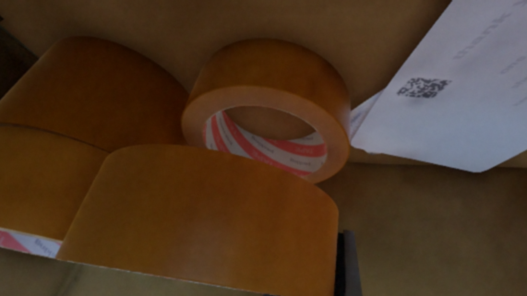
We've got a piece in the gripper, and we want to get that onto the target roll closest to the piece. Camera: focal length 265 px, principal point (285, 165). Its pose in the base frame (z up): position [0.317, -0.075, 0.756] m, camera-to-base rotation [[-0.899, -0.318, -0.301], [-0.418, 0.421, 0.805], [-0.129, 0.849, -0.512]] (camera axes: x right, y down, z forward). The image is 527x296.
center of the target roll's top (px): (264, 149)
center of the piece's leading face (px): (227, 201)
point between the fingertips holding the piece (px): (314, 245)
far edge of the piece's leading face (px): (225, 225)
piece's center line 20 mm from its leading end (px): (216, 245)
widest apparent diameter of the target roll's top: 173 px
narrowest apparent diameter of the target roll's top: 98 px
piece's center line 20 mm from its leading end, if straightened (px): (216, 244)
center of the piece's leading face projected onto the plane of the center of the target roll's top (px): (246, 128)
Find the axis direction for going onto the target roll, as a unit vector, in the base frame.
[0.00, 0.00, -1.00]
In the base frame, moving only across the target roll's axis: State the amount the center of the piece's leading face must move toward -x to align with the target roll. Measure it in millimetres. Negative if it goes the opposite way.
16
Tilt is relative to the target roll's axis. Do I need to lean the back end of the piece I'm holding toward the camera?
Yes.
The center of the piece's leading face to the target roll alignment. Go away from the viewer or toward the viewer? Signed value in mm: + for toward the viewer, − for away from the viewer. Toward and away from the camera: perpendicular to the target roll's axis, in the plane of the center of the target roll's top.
-16
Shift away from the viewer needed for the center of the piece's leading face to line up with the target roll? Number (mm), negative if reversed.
16
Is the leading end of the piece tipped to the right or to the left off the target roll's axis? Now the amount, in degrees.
0 degrees
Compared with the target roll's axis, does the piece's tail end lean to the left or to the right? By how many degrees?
0 degrees
